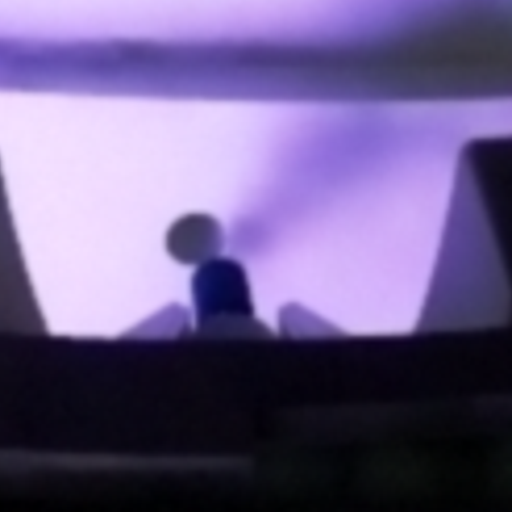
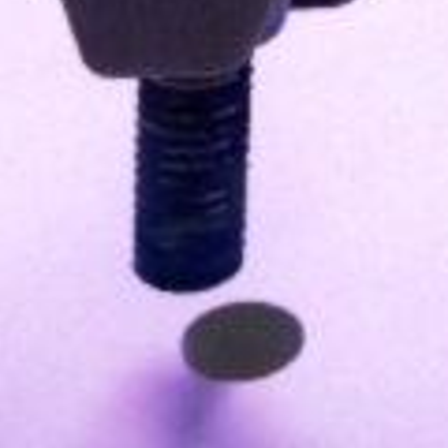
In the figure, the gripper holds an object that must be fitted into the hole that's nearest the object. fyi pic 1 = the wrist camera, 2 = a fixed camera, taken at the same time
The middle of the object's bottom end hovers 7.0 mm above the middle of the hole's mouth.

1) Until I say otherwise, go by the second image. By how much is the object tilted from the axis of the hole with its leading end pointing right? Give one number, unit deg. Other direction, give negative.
-5.0

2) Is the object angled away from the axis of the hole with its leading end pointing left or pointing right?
Left

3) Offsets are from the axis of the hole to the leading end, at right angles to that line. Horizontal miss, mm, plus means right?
-4 mm

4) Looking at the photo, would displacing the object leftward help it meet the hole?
No
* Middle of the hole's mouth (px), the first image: (196, 239)
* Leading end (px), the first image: (218, 279)
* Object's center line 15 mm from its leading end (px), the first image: (227, 332)
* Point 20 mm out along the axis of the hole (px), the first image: (218, 312)
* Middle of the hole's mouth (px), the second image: (242, 339)
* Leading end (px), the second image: (188, 264)
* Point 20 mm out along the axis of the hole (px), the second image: (228, 107)
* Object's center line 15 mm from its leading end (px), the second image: (194, 80)
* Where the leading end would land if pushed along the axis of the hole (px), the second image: (194, 344)
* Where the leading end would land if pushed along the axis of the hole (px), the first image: (211, 255)
